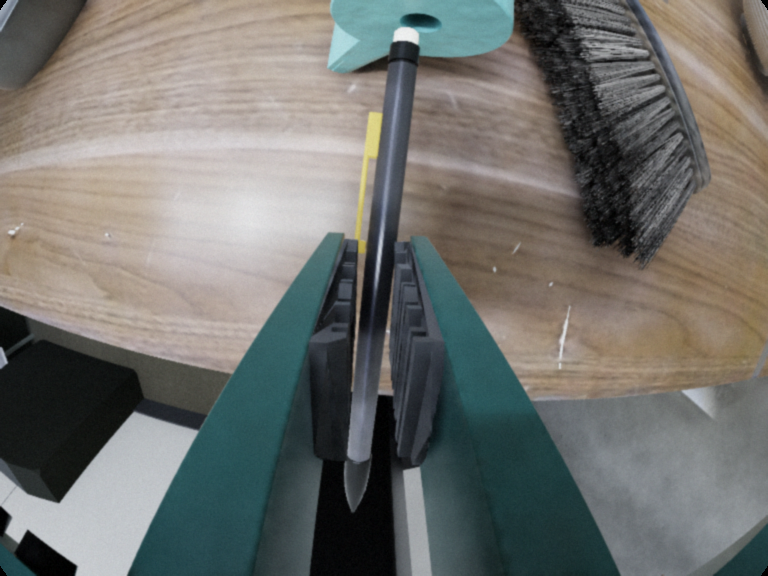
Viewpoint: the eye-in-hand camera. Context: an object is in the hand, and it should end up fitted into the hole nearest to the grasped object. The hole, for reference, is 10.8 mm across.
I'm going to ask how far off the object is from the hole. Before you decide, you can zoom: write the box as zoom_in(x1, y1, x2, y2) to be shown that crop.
zoom_in(320, 0, 480, 160)
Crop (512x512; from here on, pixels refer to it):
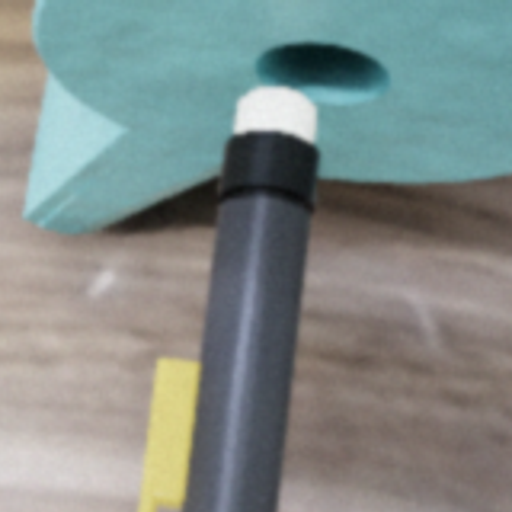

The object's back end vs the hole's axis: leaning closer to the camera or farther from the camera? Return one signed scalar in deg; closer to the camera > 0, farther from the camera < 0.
3

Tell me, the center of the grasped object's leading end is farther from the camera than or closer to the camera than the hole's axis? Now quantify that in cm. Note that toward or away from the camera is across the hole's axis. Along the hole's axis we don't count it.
Farther, 0.02 cm

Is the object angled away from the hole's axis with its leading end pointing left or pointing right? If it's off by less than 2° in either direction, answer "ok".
ok

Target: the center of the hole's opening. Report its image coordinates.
[322, 74]

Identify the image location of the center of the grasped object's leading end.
[278, 101]

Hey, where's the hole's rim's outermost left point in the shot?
[254, 66]

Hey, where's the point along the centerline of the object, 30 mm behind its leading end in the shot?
[236, 443]

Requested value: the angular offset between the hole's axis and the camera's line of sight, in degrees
61°

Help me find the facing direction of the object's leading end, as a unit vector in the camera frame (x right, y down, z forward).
[0.11, -0.96, -0.25]

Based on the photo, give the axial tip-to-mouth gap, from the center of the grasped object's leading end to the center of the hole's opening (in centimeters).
0.30 cm

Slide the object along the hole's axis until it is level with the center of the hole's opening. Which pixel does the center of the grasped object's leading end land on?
[282, 71]

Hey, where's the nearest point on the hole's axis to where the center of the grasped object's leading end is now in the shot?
[319, 105]

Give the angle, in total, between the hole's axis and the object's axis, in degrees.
3°
